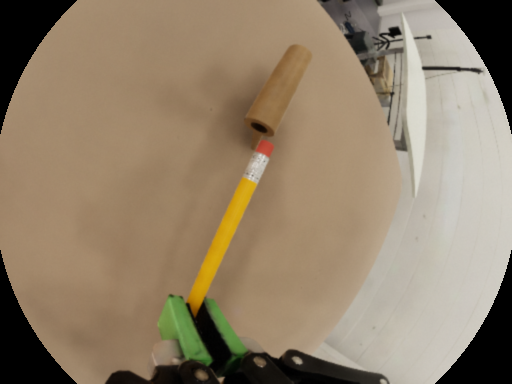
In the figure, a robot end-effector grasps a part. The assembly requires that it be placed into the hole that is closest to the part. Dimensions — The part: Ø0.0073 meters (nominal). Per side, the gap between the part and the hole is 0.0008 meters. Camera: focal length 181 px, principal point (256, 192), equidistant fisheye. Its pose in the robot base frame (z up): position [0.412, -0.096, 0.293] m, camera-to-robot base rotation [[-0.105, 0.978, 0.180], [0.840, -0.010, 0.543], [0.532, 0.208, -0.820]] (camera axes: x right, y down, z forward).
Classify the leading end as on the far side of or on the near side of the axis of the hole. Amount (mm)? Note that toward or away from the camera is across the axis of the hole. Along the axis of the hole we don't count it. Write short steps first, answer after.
Leading end at (267, 143), hole at (259, 127)
Gap along the axis ≈ 6.3 mm
Pushed straight in, it lands at (273, 131)
Its miss has a component of 3.0 px to the near side
Scale that way ≈ 0.81 px/mm
Offset = 3.0 / 0.81 = 3.7 mm
So: near side, 3.7 mm
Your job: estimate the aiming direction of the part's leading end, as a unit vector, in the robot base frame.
[-0.92, 0.40, -0.01]
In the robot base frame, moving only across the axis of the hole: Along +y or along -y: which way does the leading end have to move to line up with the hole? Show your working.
Move right ≈ -6.7 mm, along [0.35, 0.80, 0.48]
Move to the far side ≈ 3.7 mm, along [0.19, 0.44, -0.88]
y: -6.7 × 0.8 + 3.7 × 0.44 = -3.7 mm
So: -y
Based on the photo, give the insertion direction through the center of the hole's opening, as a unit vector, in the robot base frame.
[-0.92, 0.40, 0.00]
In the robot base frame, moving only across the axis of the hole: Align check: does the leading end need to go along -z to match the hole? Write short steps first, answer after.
Move right ≈ -6.7 mm, along [0.35, 0.80, 0.48]
Move to the far side ≈ 3.7 mm, along [0.19, 0.44, -0.88]
z: -6.7 × 0.48 + 3.7 × -0.88 = -6.5 mm
So: yes
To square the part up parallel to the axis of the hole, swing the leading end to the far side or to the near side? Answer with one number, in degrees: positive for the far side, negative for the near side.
-1
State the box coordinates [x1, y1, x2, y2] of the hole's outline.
[250, 122, 267, 132]
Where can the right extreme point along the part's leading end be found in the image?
(274, 146)
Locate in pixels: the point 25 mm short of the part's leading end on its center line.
(242, 194)
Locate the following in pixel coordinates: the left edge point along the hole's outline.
(250, 123)
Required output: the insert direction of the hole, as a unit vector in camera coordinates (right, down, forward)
[0.43, -0.90, 0.05]
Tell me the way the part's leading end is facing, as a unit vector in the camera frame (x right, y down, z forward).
[0.42, -0.90, 0.06]
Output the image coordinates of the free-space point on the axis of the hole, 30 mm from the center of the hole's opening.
(230, 185)
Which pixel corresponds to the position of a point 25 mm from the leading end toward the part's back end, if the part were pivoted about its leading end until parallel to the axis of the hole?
(242, 194)
